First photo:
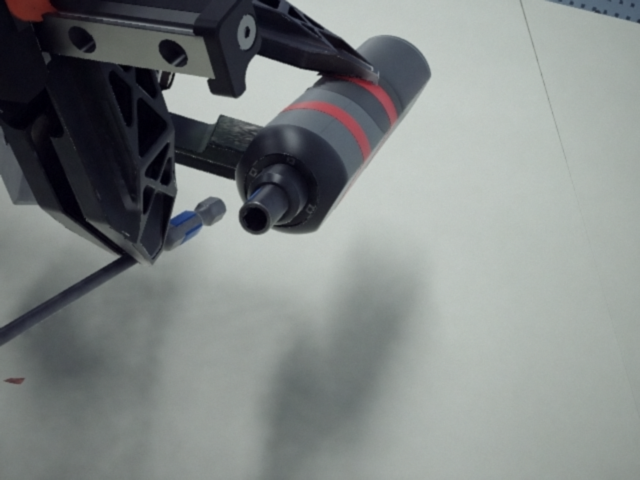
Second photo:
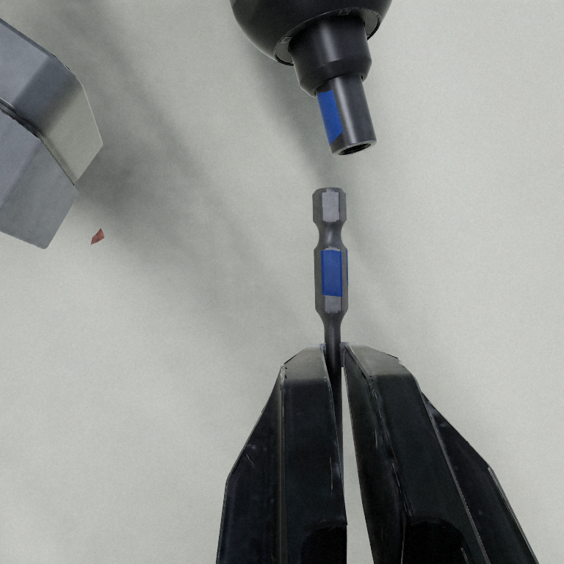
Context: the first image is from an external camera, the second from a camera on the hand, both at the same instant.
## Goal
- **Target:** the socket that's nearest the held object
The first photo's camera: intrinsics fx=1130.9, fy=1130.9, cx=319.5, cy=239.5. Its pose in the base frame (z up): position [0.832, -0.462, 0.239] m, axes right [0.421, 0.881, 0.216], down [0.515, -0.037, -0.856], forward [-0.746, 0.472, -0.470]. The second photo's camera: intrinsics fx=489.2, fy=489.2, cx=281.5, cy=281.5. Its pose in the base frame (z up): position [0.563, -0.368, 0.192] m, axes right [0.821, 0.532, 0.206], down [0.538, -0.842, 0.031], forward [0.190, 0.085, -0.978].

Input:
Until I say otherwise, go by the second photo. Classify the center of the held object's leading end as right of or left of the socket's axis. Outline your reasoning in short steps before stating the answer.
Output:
Leading end at [328, 188], socket at [354, 149]
Gap along the axis ≈ 7.5 mm
Pushed straight in, it lands at [320, 153]
Its miss has a component of 34.5 px left
Scale that way ≈ 4.72 px/mm
Offset = 34.5 / 4.72 = 7.3 mm
Answer: left

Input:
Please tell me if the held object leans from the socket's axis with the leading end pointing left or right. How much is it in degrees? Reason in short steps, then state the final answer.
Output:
Leading end at [328, 188]
30 mm back along its center line: [332, 329]
If it were straight, that would be at [364, 326]
The difference has a component of 31.7 px left
At about 4.69 px/mm, that's 31.7 / 4.69 = 6.8 mm
Its rear end leans asin(6.8 / 30) = 13° that way, so its leading end points right
Answer: right, 13 deg

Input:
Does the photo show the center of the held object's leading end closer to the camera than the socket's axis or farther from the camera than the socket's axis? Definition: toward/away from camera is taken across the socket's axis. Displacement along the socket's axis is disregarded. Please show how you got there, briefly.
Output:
The second photo: leading end at [328, 188], socket at [354, 149]
The first photo: leading end at [218, 206], socket at [254, 219]
Let g be the gap along the axis, d the offset away from the second photo's camera, and s the offset to the right in the second photo
s ≈ -7.3 mm
In the second photo it looks 6.2 mm out along the axis: 0.98 g + 0.18 d + 0.01 s = 6.2
In the first photo it looks -9.8 mm across the axis (right is positive): 0.74 d + 0.67 s = -9.8
Solving: g = 7.6 mm, d = -6.6 mm
Answer: closer
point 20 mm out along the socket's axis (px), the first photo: [230, 245]
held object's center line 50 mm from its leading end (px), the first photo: [103, 275]
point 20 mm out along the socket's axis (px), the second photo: [376, 237]
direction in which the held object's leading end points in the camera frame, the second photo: [-0.03, -1.00, -0.08]
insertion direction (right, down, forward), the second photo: [-0.25, -0.97, -0.04]
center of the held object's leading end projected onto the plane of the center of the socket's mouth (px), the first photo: [227, 197]
